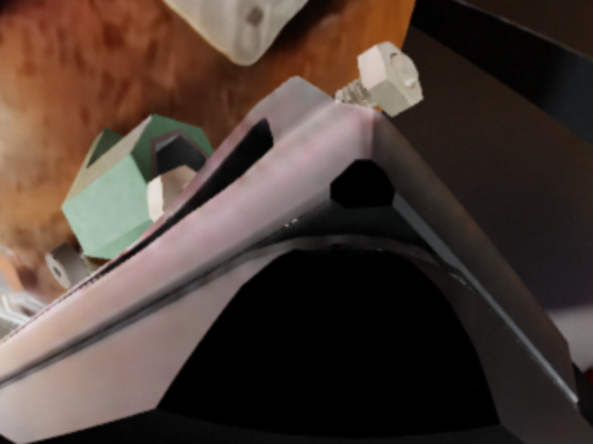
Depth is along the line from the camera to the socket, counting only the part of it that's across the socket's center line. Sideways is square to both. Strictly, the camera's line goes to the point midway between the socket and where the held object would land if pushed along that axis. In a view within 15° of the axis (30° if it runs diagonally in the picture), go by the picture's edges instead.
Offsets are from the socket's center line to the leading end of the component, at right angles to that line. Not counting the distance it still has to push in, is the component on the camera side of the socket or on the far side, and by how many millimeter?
On the camera side, 11.6 mm.

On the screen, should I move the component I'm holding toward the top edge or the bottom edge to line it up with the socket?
top

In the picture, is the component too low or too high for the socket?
It's too low in the picture.

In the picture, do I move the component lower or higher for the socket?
Move it higher in the picture.
